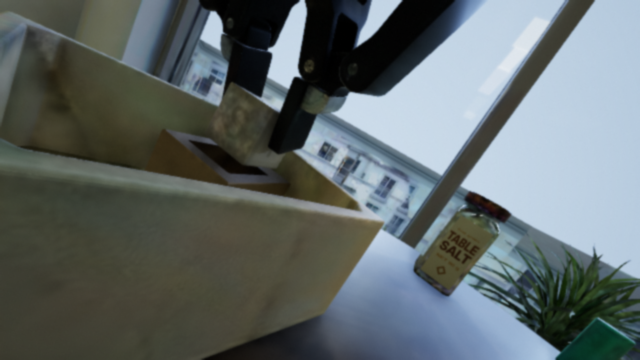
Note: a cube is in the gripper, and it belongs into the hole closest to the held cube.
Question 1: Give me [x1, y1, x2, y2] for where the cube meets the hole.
[160, 60, 340, 240]
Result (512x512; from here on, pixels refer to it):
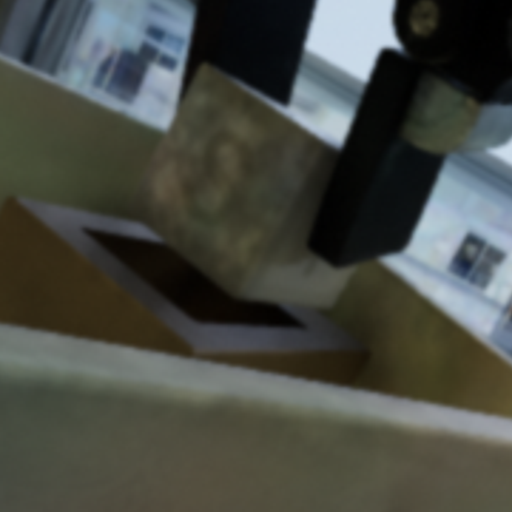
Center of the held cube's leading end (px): [234, 265]
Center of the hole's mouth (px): [202, 281]
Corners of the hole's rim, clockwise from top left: [78, 226], [207, 251], [310, 329], [195, 322]
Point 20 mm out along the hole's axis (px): [249, 188]
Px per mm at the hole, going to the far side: 1.5
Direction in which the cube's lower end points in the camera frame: [-0.53, 0.83, 0.19]
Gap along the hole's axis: 5.3 mm
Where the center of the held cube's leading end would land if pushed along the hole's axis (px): [222, 288]

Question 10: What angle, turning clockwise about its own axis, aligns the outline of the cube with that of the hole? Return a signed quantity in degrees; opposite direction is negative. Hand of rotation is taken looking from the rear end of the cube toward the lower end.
1

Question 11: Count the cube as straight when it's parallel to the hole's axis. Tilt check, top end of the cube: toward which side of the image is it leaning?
Right

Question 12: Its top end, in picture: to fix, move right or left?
left
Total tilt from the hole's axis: 2°
